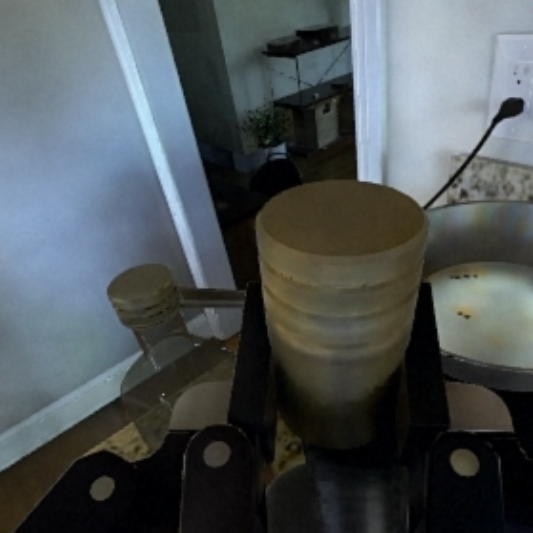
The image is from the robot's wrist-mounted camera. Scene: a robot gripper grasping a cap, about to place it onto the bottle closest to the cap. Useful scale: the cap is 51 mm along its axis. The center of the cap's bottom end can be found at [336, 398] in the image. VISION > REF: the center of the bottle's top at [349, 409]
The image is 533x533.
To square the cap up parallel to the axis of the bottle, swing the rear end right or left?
left
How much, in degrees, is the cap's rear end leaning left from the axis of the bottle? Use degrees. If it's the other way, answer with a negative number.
-5
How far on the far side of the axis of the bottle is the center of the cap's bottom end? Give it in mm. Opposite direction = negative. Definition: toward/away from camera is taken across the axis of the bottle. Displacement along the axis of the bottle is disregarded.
-2.3
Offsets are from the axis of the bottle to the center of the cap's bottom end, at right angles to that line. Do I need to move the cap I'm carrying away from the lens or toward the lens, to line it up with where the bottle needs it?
I need to move it away from the lens.
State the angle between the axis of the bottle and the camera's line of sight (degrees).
39
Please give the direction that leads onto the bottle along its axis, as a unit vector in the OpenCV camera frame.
[0.12, 0.76, 0.64]
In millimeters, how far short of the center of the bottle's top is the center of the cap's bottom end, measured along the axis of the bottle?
7.5 mm
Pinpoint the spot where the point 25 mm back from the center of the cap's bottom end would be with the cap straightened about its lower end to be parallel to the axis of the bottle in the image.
[328, 323]
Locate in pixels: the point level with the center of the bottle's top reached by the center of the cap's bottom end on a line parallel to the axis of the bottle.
[338, 417]
